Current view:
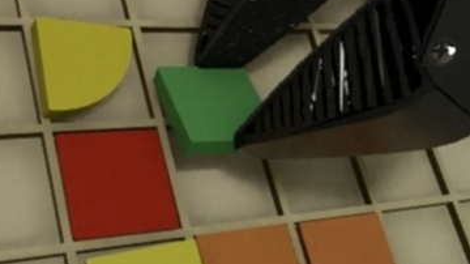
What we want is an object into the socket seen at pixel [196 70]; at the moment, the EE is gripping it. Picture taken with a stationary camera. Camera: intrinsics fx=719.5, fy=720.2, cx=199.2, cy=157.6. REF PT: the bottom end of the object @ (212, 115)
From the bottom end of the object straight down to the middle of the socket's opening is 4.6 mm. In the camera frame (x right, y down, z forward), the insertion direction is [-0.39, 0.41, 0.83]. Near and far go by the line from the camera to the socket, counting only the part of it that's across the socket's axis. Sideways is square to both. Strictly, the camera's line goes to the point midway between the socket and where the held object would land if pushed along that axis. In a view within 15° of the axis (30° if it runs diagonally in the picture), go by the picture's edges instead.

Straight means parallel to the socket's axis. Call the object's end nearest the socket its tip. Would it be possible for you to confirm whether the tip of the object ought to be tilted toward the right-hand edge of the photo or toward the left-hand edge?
It ought to be tilted toward the left-hand edge.

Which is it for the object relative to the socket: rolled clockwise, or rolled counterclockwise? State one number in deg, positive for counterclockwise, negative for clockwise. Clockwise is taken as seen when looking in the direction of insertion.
0

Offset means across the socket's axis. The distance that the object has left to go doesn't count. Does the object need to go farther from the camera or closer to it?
Farther from the camera, by 11.9 mm.

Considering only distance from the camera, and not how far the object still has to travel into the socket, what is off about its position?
It is too close to the camera

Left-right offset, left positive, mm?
-10.9 mm

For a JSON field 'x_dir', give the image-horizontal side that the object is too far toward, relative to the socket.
right

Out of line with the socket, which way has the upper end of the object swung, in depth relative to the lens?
Away from the lens

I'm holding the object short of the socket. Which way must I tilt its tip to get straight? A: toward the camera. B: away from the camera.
B

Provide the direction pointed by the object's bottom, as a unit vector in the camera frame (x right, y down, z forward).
[-0.33, 0.65, 0.68]

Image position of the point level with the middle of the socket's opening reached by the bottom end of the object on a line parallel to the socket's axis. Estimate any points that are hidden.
(206, 122)
